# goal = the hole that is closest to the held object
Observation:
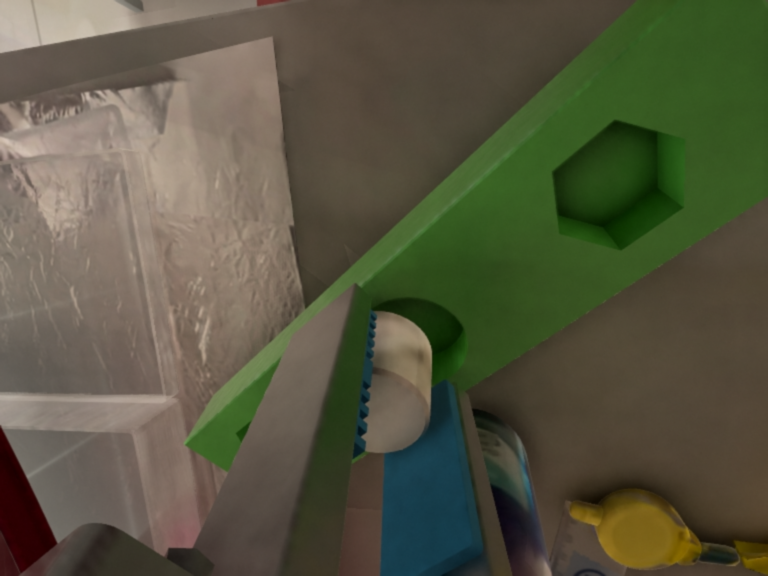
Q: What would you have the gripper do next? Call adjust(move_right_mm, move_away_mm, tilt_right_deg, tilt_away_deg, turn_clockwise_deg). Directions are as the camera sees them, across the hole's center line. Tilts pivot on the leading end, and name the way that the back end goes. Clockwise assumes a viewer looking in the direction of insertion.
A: adjust(7.6, -1.5, 0, 0, 0)
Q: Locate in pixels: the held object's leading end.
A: [382, 352]
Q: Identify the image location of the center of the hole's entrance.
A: [411, 344]
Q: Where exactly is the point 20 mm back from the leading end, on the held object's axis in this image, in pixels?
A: [372, 405]
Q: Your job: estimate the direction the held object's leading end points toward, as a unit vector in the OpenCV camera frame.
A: [0.11, -0.50, 0.86]
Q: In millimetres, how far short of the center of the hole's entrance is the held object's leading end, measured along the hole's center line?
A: 3 mm
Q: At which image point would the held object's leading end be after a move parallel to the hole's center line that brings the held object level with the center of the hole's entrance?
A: [384, 345]
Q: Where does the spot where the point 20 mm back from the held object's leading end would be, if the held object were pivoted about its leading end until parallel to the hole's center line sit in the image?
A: [373, 405]
